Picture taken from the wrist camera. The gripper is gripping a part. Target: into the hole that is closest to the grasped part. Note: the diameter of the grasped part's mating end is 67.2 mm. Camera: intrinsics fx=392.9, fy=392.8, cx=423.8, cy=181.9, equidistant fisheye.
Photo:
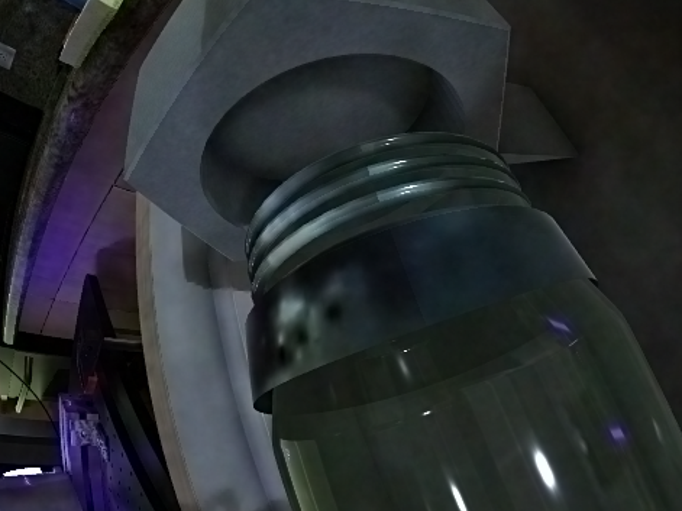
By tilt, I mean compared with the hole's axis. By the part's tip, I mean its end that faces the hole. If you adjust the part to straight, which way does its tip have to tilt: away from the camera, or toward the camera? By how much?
Toward the camera, 4 degrees

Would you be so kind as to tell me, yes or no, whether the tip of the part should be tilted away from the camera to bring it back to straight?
No

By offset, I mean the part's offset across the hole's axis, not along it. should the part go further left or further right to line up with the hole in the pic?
further left

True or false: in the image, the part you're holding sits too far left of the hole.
False

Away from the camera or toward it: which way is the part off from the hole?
away

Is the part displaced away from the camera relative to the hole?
Yes
